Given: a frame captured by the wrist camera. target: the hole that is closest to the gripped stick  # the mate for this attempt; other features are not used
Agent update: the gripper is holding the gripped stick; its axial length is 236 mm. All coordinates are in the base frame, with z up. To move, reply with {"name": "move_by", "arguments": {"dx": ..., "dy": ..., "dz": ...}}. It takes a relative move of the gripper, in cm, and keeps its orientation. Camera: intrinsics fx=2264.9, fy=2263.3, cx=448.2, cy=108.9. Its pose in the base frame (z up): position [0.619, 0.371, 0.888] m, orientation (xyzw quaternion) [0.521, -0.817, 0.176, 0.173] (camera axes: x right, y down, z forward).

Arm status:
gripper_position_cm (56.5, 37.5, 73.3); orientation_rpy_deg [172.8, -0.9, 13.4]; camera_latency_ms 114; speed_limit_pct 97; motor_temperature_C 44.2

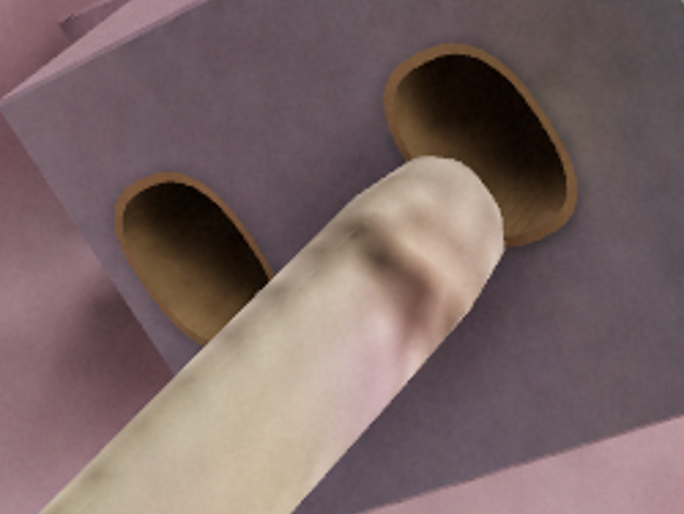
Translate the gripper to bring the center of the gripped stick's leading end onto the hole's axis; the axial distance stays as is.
{"name": "move_by", "arguments": {"dx": 0.3, "dy": -0.1, "dz": 0.2}}
